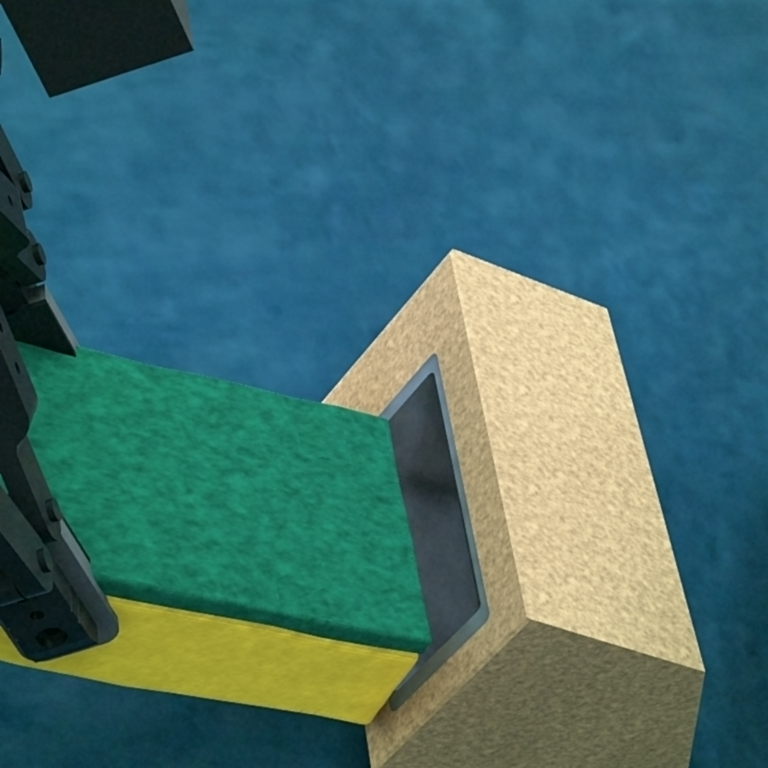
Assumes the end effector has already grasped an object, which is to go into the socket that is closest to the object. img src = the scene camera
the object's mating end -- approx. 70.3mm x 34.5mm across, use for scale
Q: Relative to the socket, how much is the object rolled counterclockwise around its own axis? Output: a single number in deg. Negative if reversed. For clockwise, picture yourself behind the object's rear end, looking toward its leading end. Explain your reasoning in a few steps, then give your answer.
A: Across its leading end, its midline runs from [362, 461] to [404, 687]
Matched to the socket, that would run from [364, 459] to [402, 689]
So it's rolled about 1° counterclockwise
Answer: +1
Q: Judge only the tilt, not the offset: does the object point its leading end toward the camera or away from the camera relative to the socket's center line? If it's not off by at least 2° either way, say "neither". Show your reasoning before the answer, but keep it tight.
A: Leading end at [382, 569]
50 mm back along its center line: [186, 529]
If it were straight, that would be at [197, 513]
The difference has a component of 7.2 px away from the camera
At about 1.86 px/mm, that's 7.2 / 1.86 = 3.9 mm
Its rear end leans asin(3.9 / 50) = 4° that way, so its leading end points toward the camera
Answer: toward
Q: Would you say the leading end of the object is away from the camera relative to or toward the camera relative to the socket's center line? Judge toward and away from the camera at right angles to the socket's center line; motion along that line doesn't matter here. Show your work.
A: Leading end at [382, 569], socket at [412, 529]
Gap along the axis ≈ 2.7 mm
Pushed straight in, it lands at [391, 572]
Its miss has a component of 7.3 px away from the camera
Scale that way ≈ 2.12 px/mm
Offset = 7.3 / 2.12 = 3.4 mm
Answer: away
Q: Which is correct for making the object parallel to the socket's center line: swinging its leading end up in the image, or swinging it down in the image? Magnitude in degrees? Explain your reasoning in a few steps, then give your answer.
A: Leading end at [382, 569]
50 mm back along its center line: [186, 529]
If it were straight, that would be at [197, 513]
The difference has a component of 18.8 px down in the image
At about 4.44 px/mm, that's 18.8 / 4.44 = 4.2 mm
Its rear end leans asin(4.2 / 50) = 5° that way, so its leading end points up in the image
Answer: 5° down
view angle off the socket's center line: 60°
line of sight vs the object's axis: 65°
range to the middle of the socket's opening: 54.8 cm
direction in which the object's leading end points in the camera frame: [0.89, 0.21, 0.41]
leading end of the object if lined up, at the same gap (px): [403, 526]
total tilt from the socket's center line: 7°
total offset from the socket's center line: 11.6 mm
